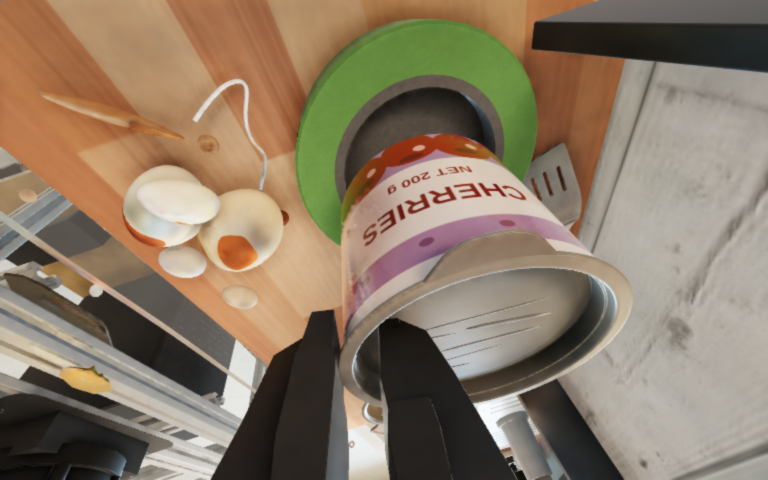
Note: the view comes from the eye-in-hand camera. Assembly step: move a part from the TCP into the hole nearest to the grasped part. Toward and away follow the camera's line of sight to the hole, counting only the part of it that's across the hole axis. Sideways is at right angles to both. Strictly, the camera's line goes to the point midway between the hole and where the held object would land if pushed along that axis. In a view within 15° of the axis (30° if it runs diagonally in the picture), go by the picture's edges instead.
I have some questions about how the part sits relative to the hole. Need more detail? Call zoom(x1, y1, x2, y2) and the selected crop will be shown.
zoom(200, 10, 600, 410)
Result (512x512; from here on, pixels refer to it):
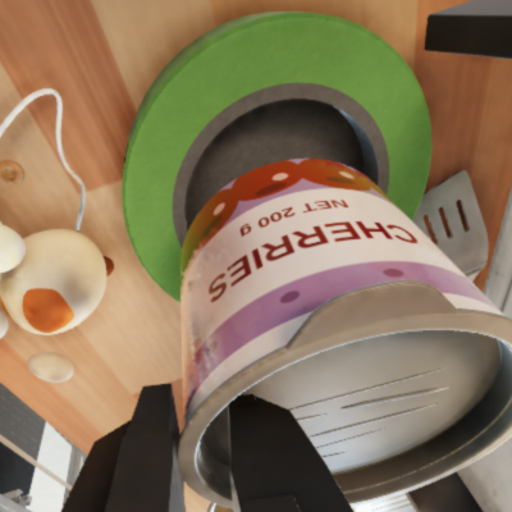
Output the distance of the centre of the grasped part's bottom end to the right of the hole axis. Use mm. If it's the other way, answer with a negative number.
-7.9
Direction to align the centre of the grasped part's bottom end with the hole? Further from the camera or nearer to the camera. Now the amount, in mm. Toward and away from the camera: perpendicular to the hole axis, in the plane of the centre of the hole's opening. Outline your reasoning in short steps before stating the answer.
Leading end at [288, 265], hole at [284, 209]
Gap along the axis ≈ 23.9 mm
Pushed straight in, it lands at [267, 227]
Its miss has a component of 5.9 px further from the camera
Scale that way ≈ 2.53 px/mm
Offset = 5.9 / 2.53 = 2.3 mm
Answer: Nearer, 2.3 mm
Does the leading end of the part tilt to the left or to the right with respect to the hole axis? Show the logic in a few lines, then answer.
Leading end at [288, 265]
50 mm back along its center line: [350, 422]
If it were straight, that would be at [371, 415]
The difference has a component of 21.2 px to the left
At about 5.41 px/mm, that's 21.2 / 5.41 = 3.9 mm
Its tail end leans asin(3.9 / 50) = 4° that way, so its leading end points to the right
Answer: Right
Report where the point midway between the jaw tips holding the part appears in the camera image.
[202, 433]
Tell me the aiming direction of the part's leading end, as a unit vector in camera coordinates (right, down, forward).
[-0.12, -0.65, 0.75]
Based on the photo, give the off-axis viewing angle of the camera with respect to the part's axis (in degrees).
39 degrees
